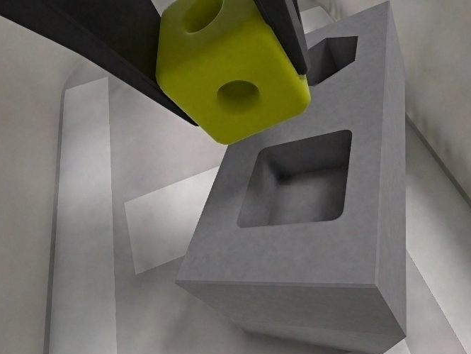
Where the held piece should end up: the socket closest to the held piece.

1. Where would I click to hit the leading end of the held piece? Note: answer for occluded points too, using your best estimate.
(261, 95)
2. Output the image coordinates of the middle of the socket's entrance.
(293, 178)
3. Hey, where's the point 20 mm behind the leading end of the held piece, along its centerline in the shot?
(229, 50)
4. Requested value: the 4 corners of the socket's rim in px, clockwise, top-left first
(259, 148), (353, 127), (342, 219), (234, 228)
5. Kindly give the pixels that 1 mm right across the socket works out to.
3.0
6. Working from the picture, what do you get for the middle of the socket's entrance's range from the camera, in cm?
11.2 cm
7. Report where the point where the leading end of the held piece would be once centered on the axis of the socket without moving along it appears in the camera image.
(265, 134)
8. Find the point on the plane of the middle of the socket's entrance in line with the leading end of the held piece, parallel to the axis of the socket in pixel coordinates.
(287, 138)
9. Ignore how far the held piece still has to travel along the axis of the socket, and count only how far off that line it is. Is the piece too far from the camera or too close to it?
Too far from the camera, by 20.9 mm.
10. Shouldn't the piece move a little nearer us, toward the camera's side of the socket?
Yes
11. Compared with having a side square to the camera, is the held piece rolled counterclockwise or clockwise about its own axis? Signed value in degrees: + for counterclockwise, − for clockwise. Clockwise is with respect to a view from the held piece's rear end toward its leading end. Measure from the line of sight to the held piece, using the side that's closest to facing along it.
-19.8
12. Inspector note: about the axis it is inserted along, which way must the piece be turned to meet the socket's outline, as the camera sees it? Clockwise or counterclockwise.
clockwise
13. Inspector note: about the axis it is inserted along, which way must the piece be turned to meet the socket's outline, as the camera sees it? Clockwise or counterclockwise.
clockwise
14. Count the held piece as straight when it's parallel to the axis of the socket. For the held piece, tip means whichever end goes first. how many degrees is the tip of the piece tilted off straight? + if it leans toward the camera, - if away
-12.2°
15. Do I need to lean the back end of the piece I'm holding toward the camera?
No.
